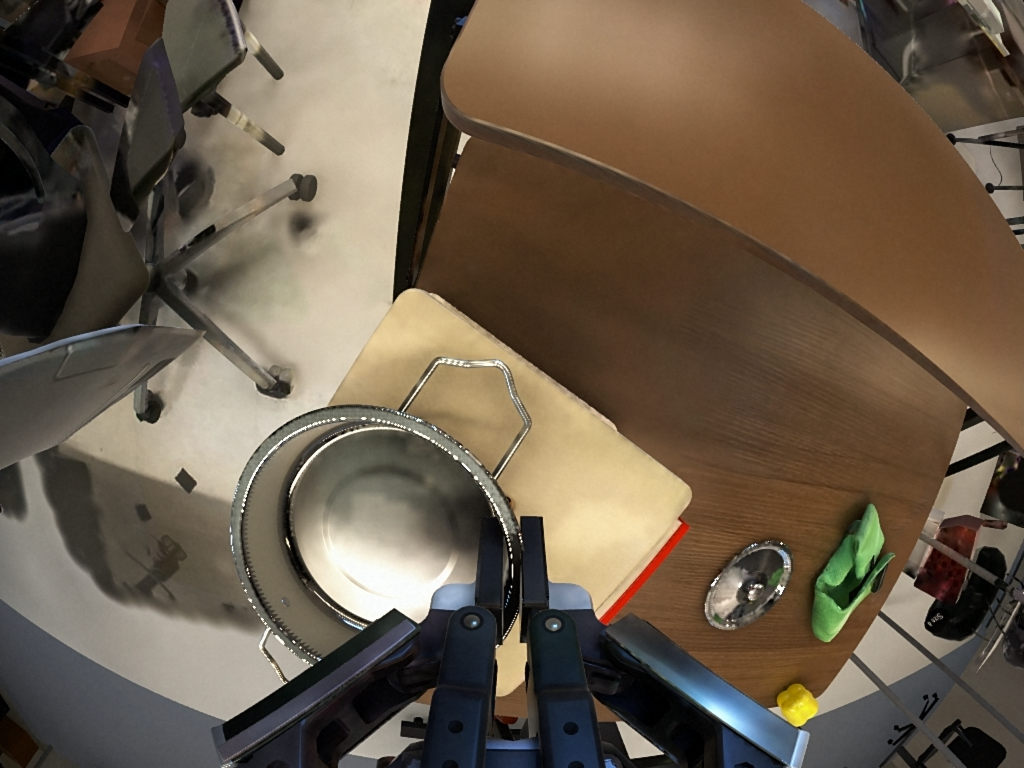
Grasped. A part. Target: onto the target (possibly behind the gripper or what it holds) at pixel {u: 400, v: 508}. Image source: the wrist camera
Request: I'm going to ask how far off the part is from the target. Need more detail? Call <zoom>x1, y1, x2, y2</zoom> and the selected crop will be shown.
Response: <zoom>90, 138, 720, 768</zoom>
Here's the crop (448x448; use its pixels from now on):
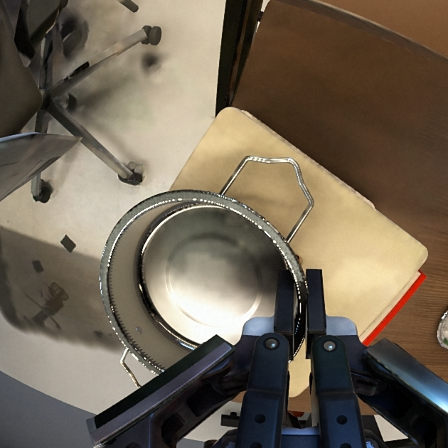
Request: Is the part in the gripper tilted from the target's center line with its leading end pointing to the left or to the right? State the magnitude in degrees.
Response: right, 9°
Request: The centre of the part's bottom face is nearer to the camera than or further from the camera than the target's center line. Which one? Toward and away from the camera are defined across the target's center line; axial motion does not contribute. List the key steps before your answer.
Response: Leading end at (212, 282), target at (220, 263)
Gap along the axis ≈ 13.4 mm
Pushed straight on, it lands at (216, 270)
Its miss has a component of 8.2 px further from the camera
Scale that way ≈ 1.55 px/mm
Offset = 8.2 / 1.55 = 5.3 mm
Answer: further
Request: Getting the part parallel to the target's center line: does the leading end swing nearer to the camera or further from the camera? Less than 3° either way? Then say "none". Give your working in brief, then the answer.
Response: Leading end at (212, 282)
30 mm back along its center line: (195, 303)
If it were straight, that would be at (202, 315)
The difference has a component of 7.9 px nearer to the camera
At about 1.77 px/mm, that's 7.9 / 1.77 = 4.5 mm
Its back end leans asin(4.5 / 30) = 9° that way, so its leading end points further from the camera
Answer: nearer
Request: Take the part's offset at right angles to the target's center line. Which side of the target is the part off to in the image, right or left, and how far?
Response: Left, 1.4 mm
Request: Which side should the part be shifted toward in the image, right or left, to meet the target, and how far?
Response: Right, 1.4 mm
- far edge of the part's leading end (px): (193, 345)
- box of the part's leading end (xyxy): [139, 201, 294, 351]
